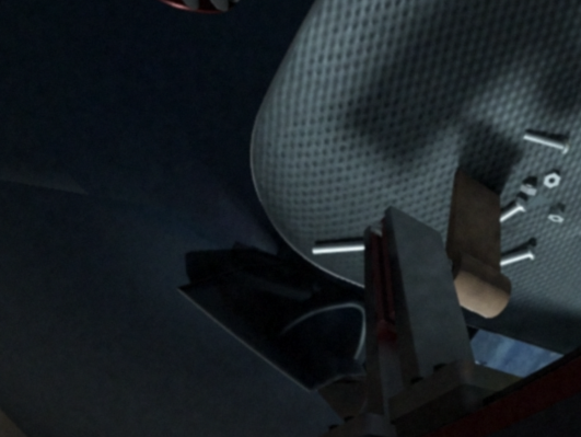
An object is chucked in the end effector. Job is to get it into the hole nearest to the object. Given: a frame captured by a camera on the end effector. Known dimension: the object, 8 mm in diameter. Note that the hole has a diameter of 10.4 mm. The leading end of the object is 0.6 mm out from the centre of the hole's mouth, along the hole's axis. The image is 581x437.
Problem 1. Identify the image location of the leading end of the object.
(447, 269)

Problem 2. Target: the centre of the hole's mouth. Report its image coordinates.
(445, 270)

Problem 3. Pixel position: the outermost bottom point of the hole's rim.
(439, 282)

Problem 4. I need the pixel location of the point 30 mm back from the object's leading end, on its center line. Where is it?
(386, 232)

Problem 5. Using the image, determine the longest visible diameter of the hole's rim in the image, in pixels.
26 px

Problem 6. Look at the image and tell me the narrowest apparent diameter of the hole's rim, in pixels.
13 px

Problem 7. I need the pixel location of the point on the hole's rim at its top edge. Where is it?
(451, 258)

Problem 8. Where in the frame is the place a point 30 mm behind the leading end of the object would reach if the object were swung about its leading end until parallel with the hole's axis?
(381, 235)

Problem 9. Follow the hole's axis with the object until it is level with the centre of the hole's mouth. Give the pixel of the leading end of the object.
(448, 270)

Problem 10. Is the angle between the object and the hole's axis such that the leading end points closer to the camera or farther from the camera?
Farther

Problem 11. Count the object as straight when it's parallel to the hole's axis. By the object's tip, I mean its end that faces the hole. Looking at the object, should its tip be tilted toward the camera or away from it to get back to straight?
toward

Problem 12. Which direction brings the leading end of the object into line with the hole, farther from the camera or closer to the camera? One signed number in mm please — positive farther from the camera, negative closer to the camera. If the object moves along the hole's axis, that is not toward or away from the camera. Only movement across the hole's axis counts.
2

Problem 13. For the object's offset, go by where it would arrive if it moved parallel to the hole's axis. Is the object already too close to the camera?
Yes
